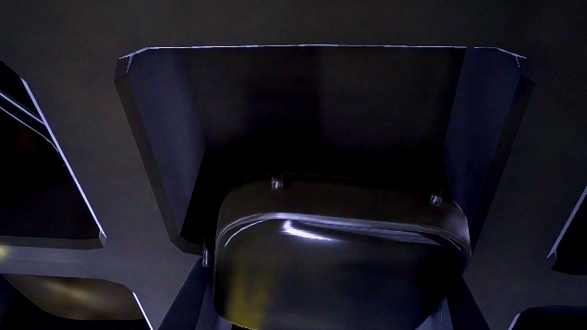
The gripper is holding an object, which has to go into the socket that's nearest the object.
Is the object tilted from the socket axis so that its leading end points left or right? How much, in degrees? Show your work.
Leading end at [328, 233]
10 mm back along its center line: [328, 283]
If it were straight, that would be at [327, 282]
The difference has a component of 1.0 px right
At about 5.68 px/mm, that's 1.0 / 5.68 = 0.2 mm
Its back end leans asin(0.2 / 10) = 1° that way, so its leading end points left
Answer: Left, 1°
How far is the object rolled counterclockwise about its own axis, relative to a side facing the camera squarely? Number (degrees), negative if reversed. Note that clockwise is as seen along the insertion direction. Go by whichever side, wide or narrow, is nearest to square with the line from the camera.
-9
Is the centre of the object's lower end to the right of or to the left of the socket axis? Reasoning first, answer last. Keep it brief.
Leading end at [328, 233], socket at [316, 177]
Gap along the axis ≈ 5.4 mm
Pushed straight in, it lands at [329, 208]
Its miss has a component of 14.2 px right
Scale that way ≈ 5.48 px/mm
Offset = 14.2 / 5.48 = 2.6 mm
Answer: Right
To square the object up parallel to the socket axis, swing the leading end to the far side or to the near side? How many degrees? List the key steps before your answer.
Leading end at [328, 233]
10 mm back along its center line: [328, 283]
If it were straight, that would be at [327, 282]
The difference has a component of 1.1 px to the far side
At about 2.47 px/mm, that's 1.1 / 2.47 = 0.4 mm
Its back end leans asin(0.4 / 10) = 2° that way, so its leading end points to the near side
Answer: Far side, 2°
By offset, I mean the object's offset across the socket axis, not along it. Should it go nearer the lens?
Yes
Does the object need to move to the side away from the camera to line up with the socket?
No
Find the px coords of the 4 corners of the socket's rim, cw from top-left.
[103, 47], [547, 47], [464, 268], [176, 256]
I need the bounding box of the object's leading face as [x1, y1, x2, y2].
[225, 159, 467, 288]
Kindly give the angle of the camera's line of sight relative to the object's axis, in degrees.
63°
